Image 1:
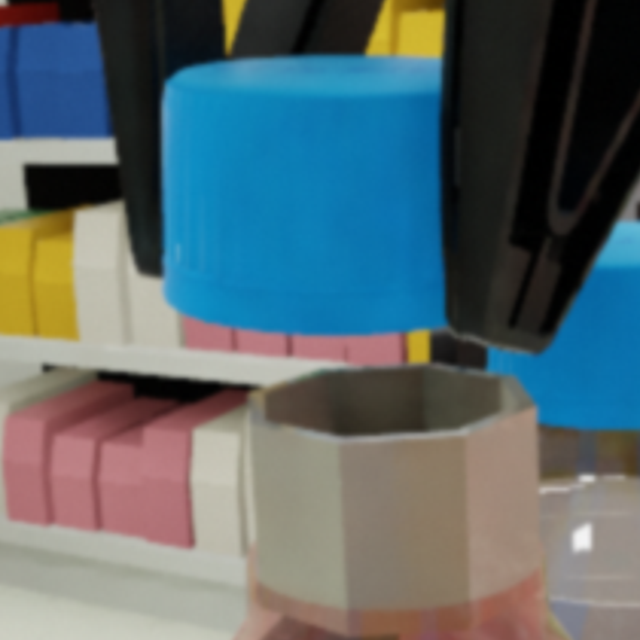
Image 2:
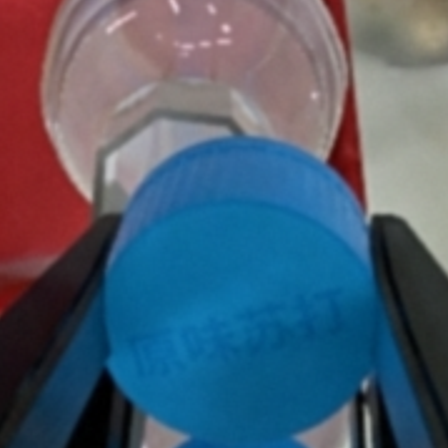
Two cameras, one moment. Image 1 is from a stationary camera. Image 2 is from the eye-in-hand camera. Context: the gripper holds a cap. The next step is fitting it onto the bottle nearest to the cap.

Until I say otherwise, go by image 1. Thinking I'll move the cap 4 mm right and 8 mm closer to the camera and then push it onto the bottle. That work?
Not yet. Tilt the cap's back end 3° left and 3° farther from the camera, pivoting on its leading end. Then make that move, and slide it straight on.
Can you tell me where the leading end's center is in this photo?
[336, 289]
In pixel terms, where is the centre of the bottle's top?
[387, 398]
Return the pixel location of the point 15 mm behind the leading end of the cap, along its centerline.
[336, 122]
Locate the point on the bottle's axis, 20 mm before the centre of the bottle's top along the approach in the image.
[376, 166]
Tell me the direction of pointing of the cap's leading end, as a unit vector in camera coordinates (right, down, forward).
[0.02, 0.96, 0.27]
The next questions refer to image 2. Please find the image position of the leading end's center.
[243, 256]
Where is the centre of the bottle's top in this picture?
[183, 199]
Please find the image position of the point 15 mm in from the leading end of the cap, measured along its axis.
[239, 315]
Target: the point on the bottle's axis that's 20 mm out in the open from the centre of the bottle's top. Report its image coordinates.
[177, 267]
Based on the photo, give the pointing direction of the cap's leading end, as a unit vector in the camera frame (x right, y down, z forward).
[0.03, -0.18, 0.98]
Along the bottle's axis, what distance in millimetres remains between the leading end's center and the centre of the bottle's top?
8 mm
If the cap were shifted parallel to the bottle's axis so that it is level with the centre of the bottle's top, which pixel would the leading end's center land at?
[241, 229]
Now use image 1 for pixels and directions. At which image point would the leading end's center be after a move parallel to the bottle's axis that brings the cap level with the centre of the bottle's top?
[341, 377]
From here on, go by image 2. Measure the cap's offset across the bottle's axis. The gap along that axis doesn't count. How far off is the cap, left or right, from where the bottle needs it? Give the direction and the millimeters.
8 mm right
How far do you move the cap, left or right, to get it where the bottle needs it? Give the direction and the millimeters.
8 mm left
